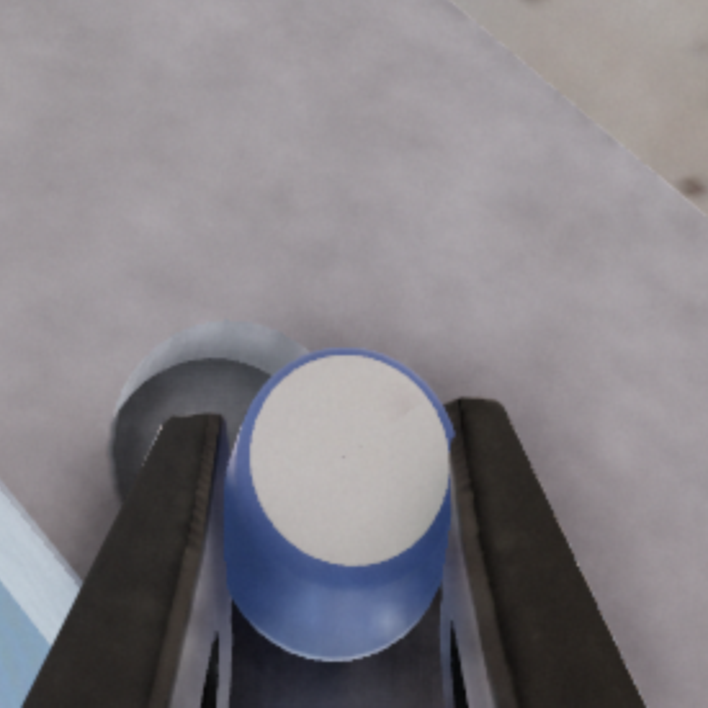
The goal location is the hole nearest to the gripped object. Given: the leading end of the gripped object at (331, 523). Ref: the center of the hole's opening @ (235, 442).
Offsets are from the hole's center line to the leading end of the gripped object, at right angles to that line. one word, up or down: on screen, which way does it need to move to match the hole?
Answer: up
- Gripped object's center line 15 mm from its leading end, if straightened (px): (383, 461)

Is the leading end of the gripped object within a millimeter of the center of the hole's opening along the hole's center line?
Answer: No
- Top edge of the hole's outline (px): (242, 321)
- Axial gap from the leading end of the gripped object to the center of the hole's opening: 9 mm
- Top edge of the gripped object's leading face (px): (332, 404)
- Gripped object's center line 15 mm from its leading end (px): (349, 456)
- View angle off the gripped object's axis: 18.0 degrees

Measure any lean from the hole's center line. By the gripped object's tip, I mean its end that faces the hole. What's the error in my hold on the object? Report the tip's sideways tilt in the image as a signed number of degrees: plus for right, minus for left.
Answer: 10.0°

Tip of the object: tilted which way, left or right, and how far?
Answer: 10.0° to the right
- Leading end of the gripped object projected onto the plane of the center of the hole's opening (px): (305, 555)
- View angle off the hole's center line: 22.0 degrees
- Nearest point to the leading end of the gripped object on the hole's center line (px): (256, 405)
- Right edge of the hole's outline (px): (355, 454)
